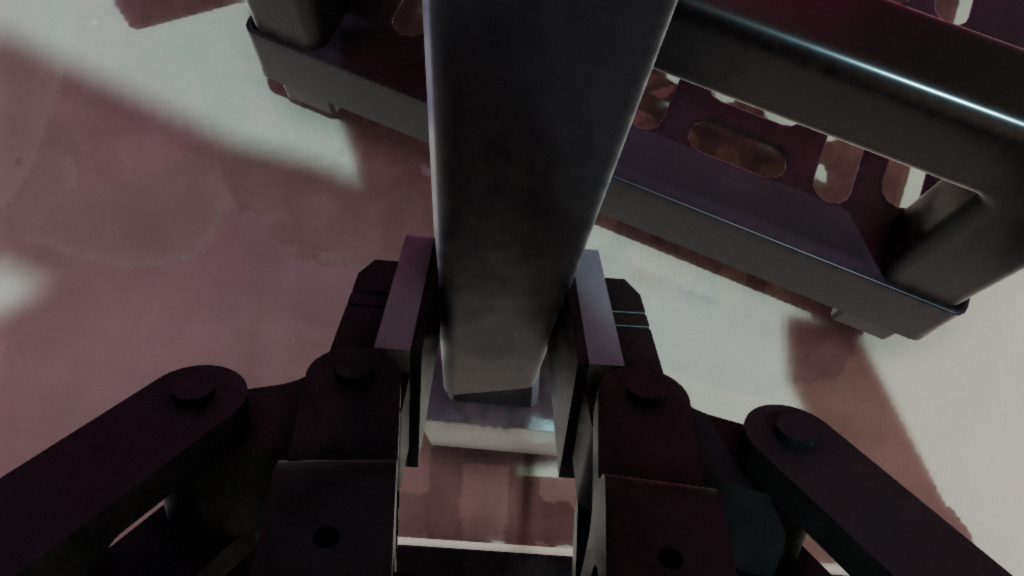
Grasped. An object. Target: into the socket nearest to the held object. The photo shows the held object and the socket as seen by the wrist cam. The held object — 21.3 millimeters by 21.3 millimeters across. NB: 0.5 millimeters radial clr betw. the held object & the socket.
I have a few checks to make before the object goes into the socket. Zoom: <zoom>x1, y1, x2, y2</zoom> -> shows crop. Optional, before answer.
<zoom>350, 230, 610, 490</zoom>
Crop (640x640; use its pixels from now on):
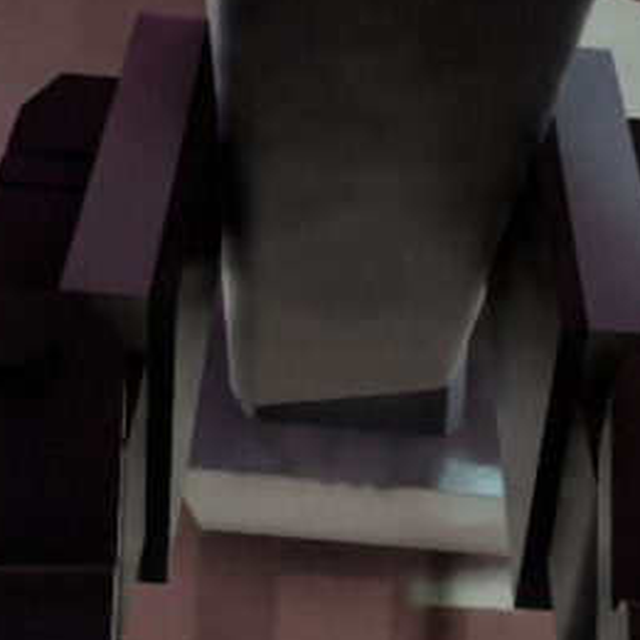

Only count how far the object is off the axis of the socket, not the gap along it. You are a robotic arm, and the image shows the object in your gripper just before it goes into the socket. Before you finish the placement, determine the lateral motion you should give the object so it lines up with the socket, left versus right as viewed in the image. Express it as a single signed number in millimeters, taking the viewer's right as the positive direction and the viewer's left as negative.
+2.5 mm

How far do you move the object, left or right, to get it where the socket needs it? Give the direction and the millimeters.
2.5 mm right

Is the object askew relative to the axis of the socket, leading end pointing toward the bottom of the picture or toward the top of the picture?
down

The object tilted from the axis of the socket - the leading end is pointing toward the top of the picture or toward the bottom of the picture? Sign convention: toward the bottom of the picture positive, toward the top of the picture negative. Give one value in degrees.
4

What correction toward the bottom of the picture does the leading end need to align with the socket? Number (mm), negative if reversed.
0.4

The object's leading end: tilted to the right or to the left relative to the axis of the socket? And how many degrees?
2 degrees left

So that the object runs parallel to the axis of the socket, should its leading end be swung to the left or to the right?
right

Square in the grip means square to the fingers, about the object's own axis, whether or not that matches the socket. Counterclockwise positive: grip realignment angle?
-9°

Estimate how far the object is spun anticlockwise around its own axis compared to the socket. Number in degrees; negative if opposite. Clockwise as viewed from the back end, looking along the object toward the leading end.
11

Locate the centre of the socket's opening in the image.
(359, 319)

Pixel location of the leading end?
(335, 290)

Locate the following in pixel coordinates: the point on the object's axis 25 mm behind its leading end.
(347, 197)

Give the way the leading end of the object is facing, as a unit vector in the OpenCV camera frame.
[-0.07, 0.38, 0.92]

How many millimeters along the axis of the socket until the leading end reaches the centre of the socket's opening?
Hard to tell from nearly end-on: roughly 0 to 15 mm. A side view would help.

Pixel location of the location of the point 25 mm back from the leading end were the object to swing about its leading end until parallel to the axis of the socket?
(337, 218)

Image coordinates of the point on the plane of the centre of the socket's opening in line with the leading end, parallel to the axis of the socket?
(334, 314)

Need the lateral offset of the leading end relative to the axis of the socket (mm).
2.5

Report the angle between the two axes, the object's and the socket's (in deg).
5
